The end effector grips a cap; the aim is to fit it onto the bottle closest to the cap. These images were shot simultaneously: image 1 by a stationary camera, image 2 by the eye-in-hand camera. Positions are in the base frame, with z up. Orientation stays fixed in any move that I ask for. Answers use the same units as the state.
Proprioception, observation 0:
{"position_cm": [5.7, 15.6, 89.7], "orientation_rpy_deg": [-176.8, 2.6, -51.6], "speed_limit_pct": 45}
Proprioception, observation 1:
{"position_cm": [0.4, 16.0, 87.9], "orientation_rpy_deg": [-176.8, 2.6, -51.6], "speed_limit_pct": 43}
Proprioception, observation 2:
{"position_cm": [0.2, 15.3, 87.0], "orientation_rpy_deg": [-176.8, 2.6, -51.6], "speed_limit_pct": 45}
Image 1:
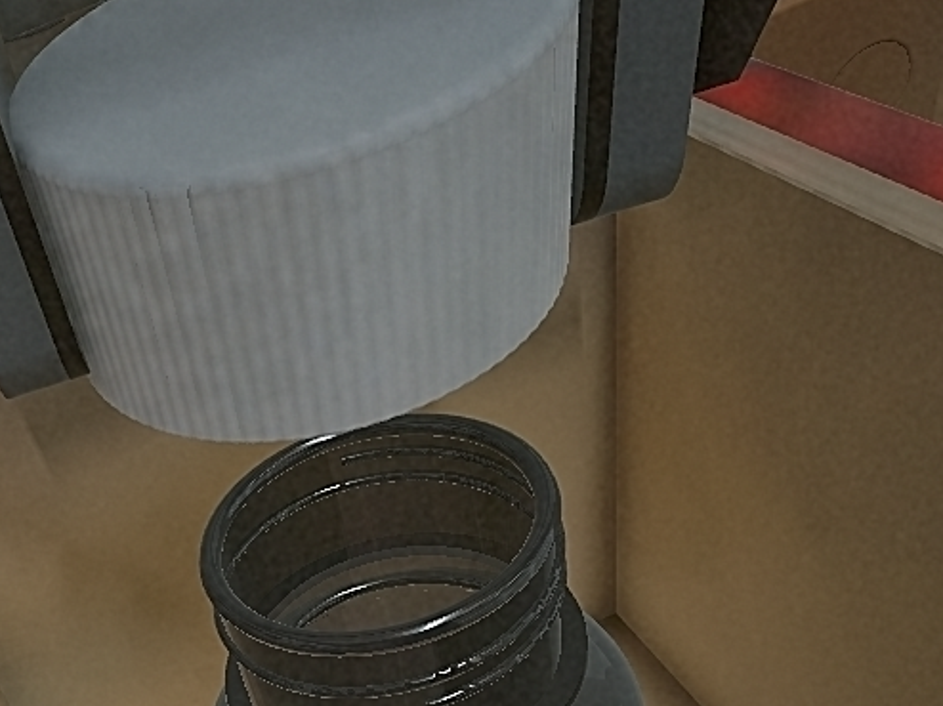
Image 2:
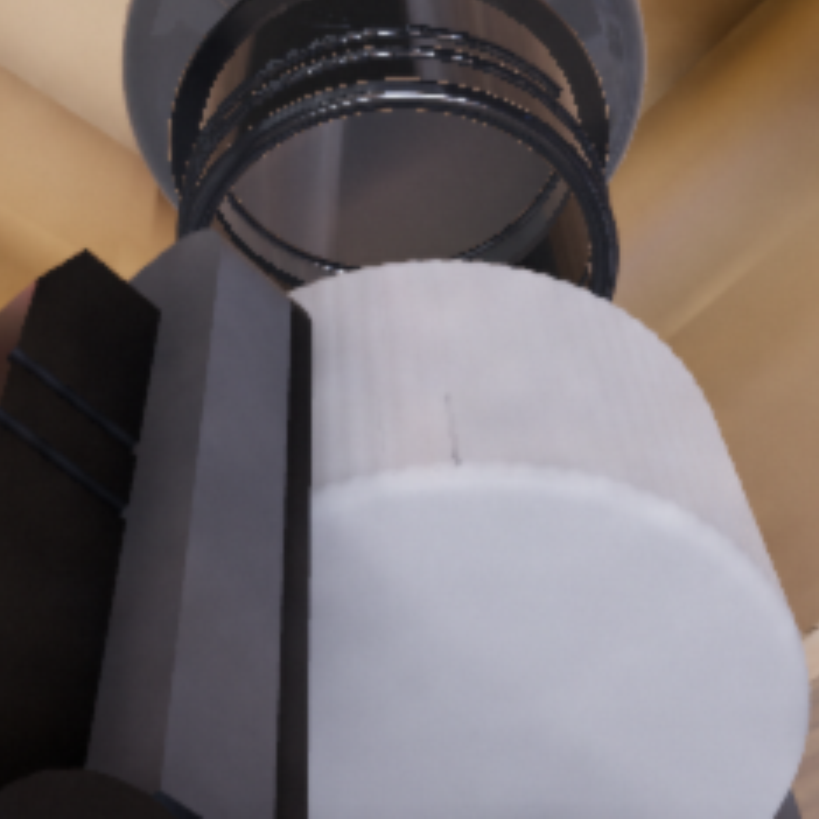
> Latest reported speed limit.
45%

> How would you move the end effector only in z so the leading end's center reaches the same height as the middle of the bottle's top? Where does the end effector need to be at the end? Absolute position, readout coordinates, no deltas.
[0.2, 15.3, 84.7]
